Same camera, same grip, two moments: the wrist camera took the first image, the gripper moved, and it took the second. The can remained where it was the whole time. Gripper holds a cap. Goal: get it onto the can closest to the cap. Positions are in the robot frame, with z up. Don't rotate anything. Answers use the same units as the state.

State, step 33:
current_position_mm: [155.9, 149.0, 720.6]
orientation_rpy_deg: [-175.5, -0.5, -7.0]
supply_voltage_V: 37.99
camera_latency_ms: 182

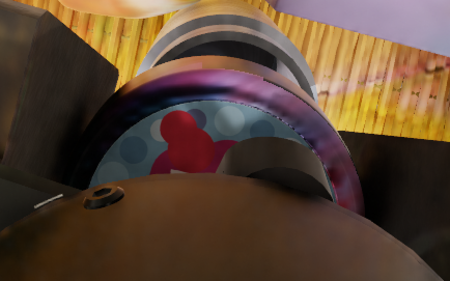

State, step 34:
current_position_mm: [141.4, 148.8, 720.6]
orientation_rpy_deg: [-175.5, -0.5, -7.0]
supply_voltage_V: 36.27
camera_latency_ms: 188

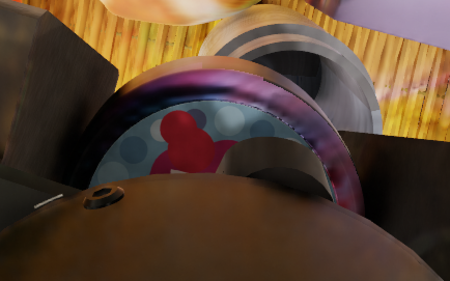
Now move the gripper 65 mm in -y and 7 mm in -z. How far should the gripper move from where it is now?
[0.0, -65.0, -7.0]
